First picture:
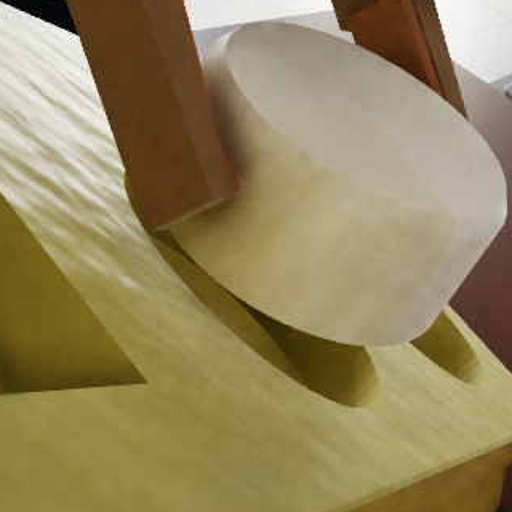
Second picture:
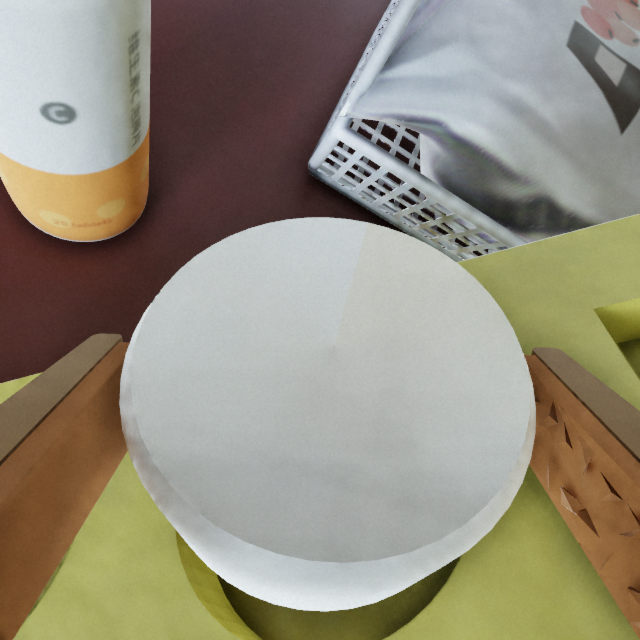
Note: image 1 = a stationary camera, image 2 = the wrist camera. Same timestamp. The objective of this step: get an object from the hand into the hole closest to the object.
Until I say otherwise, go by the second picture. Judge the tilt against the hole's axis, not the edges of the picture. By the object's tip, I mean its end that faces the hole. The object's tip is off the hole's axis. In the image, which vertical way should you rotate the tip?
Down
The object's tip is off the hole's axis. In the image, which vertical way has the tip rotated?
Up
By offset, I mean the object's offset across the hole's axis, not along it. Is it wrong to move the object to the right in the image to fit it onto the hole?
Yes
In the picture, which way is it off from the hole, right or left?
right
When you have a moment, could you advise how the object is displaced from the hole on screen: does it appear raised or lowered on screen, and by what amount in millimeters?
Raised, 2 mm
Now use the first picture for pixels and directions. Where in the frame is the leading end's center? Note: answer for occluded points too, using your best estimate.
(300, 229)
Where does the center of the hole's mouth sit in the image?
(257, 279)
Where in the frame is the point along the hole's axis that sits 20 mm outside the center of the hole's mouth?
(339, 194)
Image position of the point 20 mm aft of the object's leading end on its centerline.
(359, 130)
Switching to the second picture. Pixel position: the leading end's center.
(321, 424)
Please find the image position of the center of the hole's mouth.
(314, 466)
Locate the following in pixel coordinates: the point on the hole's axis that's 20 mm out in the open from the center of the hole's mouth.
(275, 415)
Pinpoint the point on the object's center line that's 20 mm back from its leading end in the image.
(332, 359)
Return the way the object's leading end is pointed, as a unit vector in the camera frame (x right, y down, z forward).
[-0.07, 0.60, 0.79]
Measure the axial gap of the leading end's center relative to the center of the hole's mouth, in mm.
12 mm
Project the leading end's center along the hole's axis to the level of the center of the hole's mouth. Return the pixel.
(340, 454)
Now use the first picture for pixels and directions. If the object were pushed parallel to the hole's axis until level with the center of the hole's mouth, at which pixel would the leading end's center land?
(248, 283)
